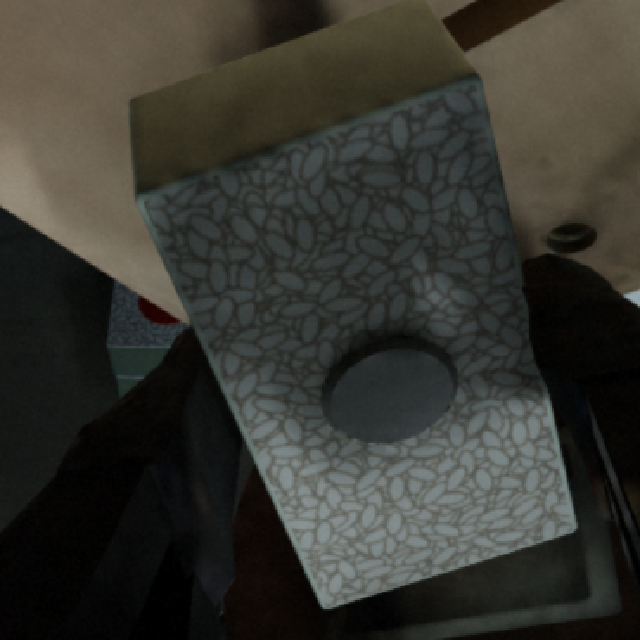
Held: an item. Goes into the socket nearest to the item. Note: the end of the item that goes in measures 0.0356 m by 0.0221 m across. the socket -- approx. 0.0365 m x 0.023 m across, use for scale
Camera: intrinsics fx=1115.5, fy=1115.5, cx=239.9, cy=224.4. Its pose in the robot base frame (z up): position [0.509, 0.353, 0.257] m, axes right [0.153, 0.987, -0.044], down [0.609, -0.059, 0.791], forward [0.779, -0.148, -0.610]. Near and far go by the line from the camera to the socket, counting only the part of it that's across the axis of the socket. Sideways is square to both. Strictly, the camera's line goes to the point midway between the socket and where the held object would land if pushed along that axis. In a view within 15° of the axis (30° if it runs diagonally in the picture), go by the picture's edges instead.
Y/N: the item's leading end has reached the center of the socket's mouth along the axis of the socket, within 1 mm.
No
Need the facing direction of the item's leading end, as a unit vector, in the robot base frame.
[0.95, 0.17, 0.27]
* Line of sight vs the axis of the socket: 30.0°
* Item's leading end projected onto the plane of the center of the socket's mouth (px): (457, 536)
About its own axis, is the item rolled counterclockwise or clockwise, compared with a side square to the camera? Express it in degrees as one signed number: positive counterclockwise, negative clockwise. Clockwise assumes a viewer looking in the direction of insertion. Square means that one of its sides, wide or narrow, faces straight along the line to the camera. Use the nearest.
0.6
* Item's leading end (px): (428, 510)
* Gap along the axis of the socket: 10.4 mm
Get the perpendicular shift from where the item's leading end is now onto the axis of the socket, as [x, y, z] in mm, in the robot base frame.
[0.1, -0.2, 0.3]
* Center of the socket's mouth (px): (456, 539)
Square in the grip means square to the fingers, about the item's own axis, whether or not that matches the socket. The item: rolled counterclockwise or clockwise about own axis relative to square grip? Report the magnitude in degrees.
13.1° counterclockwise
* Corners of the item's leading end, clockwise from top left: (295, 490), (523, 417), (580, 532), (322, 613)
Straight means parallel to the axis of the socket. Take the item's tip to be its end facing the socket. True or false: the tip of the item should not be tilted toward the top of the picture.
False
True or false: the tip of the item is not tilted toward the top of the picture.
True
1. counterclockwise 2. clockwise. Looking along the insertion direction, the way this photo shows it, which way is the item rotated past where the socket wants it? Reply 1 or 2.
1
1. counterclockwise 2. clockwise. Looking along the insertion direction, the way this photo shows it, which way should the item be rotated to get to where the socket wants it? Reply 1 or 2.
2
